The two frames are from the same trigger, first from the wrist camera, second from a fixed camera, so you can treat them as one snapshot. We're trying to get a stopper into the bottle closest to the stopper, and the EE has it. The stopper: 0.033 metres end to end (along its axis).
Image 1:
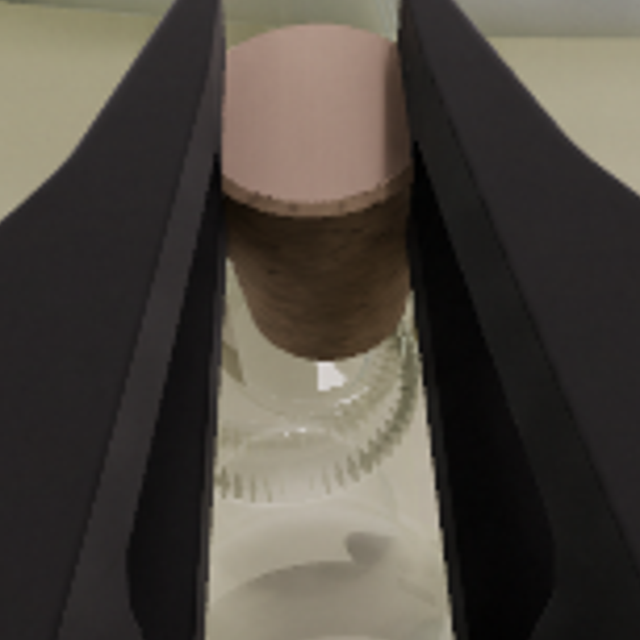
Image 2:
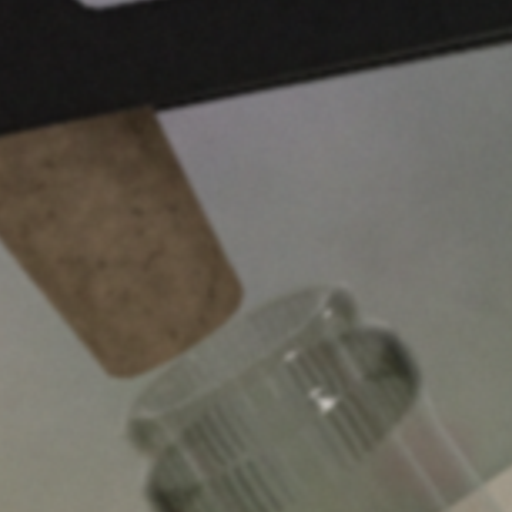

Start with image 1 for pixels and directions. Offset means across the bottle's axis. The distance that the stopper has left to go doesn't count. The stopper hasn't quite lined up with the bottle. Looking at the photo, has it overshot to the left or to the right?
It has overshot to the right.

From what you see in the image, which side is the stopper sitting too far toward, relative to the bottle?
The right

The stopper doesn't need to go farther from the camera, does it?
No, it doesn't.

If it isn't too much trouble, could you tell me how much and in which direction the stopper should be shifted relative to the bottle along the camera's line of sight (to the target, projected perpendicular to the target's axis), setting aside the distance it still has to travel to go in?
2 mm toward the camera
